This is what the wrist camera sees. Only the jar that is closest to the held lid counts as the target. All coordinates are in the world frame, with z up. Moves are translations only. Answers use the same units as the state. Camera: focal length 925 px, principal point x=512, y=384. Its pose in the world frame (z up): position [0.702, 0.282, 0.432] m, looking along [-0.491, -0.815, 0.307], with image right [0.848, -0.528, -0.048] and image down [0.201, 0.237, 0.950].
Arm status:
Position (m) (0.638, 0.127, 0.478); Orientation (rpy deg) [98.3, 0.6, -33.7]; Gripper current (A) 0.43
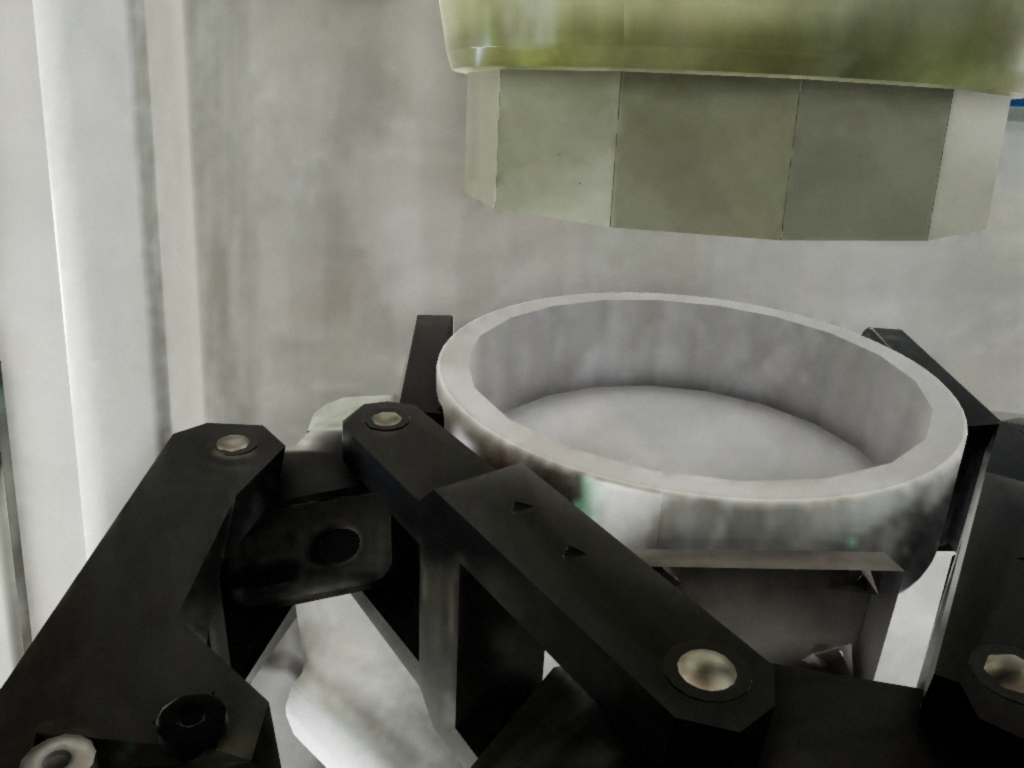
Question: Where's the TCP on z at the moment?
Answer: 0.478 m
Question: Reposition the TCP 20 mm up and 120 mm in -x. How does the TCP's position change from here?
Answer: (-0.120, 0.000, 0.020)
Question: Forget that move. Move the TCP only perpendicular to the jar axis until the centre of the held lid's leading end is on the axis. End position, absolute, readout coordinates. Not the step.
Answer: (0.638, 0.127, 0.478)
